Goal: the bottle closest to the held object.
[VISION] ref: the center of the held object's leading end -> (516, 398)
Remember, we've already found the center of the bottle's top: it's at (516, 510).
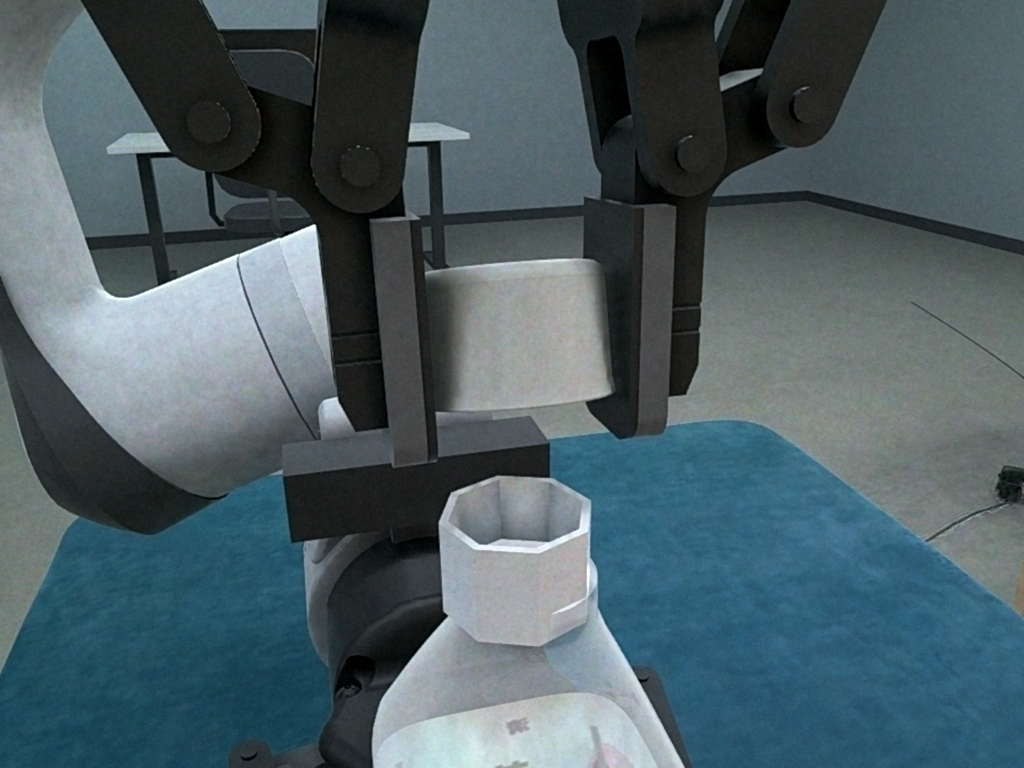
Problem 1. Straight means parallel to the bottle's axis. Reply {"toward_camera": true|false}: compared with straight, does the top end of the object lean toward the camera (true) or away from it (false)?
{"toward_camera": false}
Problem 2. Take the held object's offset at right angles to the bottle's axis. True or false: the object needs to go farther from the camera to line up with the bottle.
False
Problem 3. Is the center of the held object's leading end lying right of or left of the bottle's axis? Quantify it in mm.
0 mm
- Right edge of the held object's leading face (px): (615, 390)
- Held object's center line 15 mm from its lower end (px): (509, 306)
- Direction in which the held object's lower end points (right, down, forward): [0.08, 0.99, 0.09]
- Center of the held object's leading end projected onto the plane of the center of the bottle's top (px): (517, 501)
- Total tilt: 17 deg
